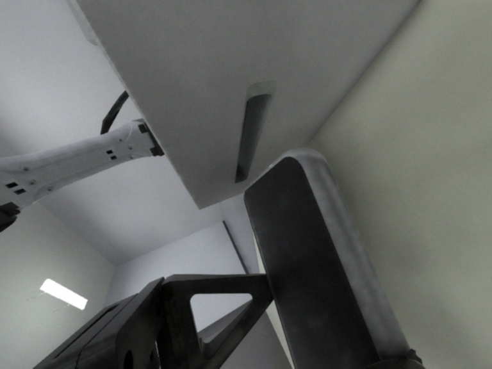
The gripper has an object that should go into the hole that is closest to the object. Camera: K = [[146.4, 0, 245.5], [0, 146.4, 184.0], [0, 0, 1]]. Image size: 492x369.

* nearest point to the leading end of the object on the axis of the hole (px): [257, 175]
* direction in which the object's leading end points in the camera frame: [-0.29, -0.94, 0.20]
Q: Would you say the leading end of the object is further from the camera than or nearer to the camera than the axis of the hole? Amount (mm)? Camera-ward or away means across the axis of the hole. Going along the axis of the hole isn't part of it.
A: further, 3 mm
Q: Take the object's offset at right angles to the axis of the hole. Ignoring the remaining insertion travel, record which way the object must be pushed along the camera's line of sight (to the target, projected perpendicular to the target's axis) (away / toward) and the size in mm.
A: Toward, 3 mm
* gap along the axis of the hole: 15 mm
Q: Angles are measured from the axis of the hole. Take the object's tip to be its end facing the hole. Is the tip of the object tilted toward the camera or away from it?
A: toward
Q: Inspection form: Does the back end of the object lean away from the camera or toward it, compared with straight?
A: The back end leans 6° away from the camera.
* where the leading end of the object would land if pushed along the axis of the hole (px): [253, 153]
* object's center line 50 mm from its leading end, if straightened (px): [312, 258]
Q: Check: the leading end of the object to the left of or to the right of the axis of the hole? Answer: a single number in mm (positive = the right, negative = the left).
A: 4
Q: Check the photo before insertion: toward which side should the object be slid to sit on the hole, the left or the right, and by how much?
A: The left, 4 mm
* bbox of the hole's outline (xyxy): [235, 94, 270, 183]
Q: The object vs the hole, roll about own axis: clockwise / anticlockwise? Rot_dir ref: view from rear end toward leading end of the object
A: clockwise
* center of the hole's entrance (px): [246, 155]
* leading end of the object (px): [264, 173]
